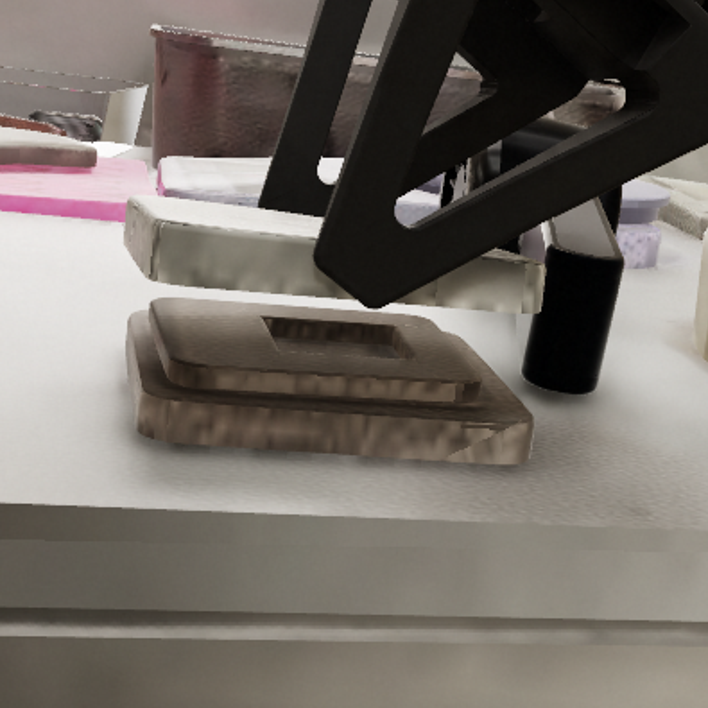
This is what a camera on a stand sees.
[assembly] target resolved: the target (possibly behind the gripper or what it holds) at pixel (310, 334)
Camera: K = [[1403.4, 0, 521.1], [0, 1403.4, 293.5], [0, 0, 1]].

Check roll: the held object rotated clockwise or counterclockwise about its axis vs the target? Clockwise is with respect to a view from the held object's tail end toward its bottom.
Counterclockwise
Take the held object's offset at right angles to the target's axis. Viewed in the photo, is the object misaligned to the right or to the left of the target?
Right
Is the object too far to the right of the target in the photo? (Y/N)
Y
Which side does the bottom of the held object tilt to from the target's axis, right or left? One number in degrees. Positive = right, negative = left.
+1
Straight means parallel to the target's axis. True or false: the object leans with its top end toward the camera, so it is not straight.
False
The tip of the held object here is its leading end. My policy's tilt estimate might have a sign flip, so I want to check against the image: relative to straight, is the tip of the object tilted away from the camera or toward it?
The tip is tilted toward the camera.
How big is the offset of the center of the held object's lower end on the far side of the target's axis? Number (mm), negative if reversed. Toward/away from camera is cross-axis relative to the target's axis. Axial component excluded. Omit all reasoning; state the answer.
-25.9
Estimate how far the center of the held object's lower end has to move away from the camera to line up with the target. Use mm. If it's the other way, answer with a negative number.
+25.9
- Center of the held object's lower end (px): [331, 275]
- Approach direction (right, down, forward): [-0.14, 0.98, 0.17]
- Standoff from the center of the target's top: 18.3 mm
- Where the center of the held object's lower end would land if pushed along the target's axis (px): [321, 363]
